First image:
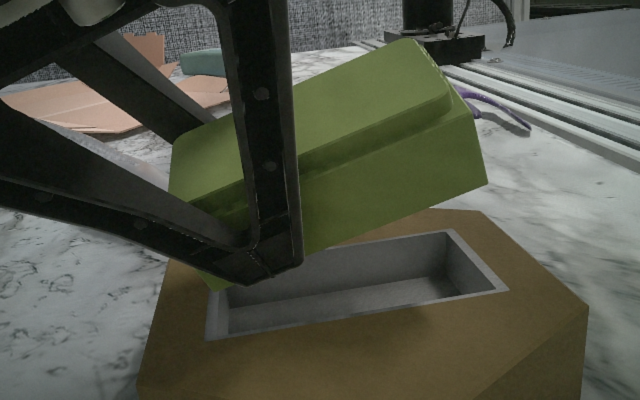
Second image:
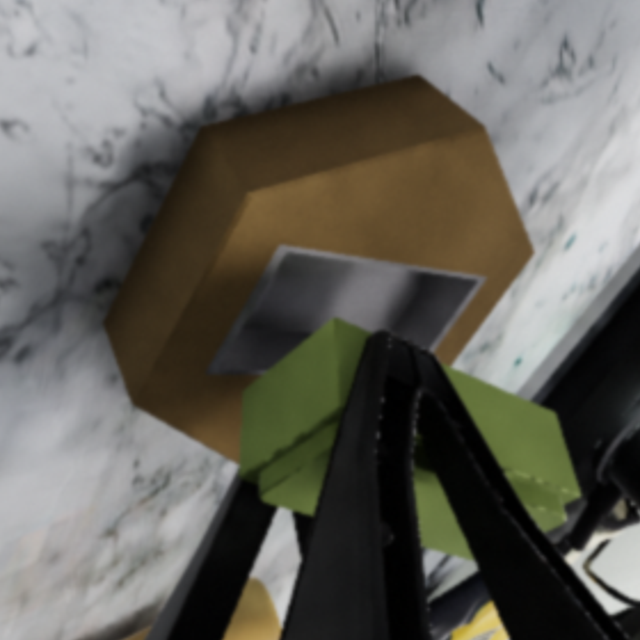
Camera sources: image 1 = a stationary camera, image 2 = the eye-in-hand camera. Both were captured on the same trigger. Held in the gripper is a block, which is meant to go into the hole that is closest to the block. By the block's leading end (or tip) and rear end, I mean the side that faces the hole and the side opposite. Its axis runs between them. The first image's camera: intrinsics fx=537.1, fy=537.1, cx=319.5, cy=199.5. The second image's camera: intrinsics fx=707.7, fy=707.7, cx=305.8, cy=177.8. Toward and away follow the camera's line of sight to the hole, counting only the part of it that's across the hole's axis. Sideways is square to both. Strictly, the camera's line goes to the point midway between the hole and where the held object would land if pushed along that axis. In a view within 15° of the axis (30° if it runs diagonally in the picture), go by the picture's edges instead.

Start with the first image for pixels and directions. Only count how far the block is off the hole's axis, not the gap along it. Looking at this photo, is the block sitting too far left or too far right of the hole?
It's sitting too far left.
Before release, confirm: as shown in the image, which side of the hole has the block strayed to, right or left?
Left
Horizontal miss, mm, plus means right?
-1.1 mm
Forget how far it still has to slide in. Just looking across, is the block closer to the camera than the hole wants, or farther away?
closer
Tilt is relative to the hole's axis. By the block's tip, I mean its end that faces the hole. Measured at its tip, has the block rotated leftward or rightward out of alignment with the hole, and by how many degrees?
Rightward, 16°
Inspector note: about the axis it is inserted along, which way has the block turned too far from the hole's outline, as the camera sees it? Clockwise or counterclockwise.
clockwise
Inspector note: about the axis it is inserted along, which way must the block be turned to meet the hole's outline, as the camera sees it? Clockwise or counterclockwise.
counterclockwise
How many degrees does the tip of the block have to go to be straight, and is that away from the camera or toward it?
20°, toward the camera
